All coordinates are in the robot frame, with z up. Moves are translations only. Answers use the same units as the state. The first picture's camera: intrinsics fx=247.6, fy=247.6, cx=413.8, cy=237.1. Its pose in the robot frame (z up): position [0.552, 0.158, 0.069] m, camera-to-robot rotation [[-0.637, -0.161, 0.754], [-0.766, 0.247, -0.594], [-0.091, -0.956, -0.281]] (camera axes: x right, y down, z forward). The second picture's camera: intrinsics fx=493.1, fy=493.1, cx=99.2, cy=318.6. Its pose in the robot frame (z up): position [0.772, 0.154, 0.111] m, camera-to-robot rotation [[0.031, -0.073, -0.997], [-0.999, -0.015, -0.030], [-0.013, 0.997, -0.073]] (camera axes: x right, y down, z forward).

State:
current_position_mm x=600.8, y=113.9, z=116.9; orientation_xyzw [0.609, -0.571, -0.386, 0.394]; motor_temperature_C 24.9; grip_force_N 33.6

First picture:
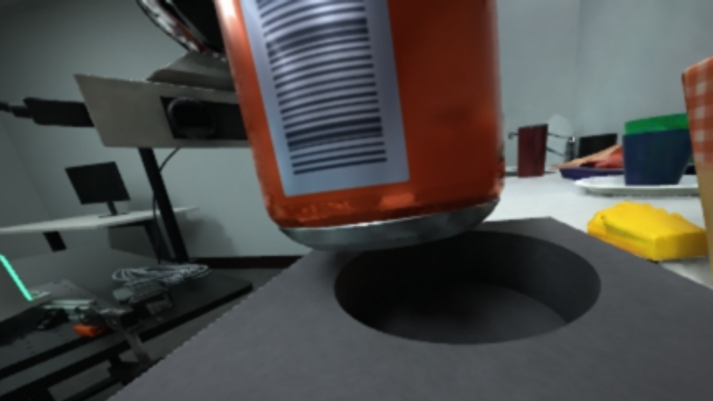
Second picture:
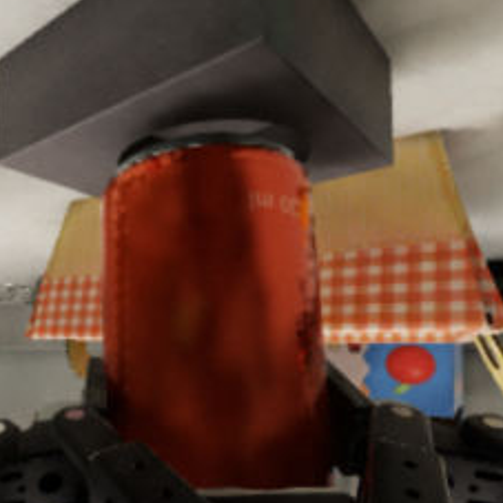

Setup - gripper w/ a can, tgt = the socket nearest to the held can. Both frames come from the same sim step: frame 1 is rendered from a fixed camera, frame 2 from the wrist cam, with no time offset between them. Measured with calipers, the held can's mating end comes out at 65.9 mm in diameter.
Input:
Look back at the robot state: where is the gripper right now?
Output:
x=600.8, y=113.9, z=116.9
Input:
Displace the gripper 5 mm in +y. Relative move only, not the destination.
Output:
x=0.0, y=5.0, z=0.0
